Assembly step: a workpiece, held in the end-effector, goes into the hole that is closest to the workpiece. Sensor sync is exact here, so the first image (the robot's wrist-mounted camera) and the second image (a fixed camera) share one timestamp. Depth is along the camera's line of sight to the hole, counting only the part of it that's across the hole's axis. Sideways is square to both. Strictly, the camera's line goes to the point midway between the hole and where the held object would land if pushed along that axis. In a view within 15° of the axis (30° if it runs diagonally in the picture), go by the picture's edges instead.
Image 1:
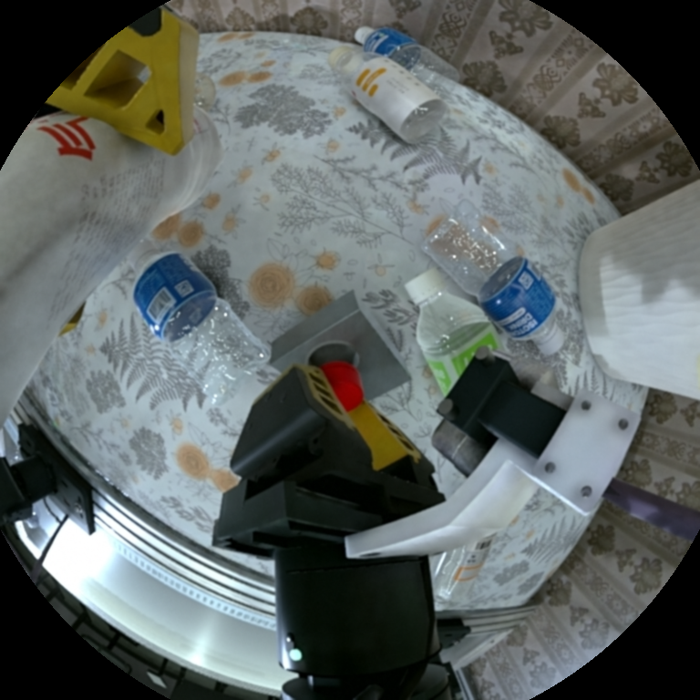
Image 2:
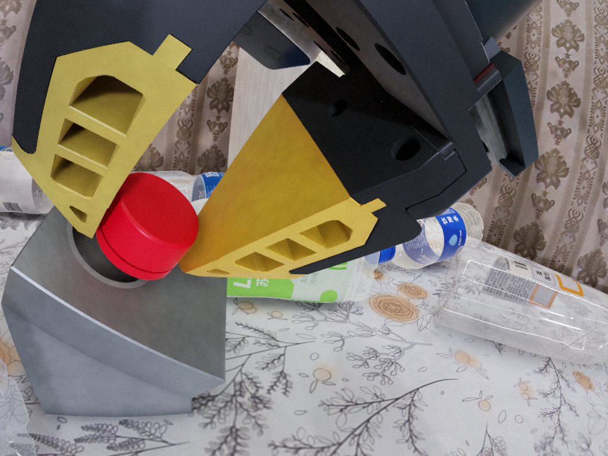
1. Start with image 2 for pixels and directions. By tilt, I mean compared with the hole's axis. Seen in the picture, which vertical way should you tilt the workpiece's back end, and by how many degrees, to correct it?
Down, 4°

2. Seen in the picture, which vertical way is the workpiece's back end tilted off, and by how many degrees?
Up, 4°
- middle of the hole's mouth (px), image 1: (333,362)
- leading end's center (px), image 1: (335,379)
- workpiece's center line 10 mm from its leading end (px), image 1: (337,391)
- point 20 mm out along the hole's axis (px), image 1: (337,387)
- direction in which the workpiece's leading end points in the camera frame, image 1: [-0.14, -0.62, 0.77]
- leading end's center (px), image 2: (136,240)
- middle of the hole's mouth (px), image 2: (114,240)
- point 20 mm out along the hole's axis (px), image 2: (143,203)
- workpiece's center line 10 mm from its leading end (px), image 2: (151,220)
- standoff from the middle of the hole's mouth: 8.5 mm
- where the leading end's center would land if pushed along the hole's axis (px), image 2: (124,254)
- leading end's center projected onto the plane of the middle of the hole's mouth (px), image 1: (334,369)
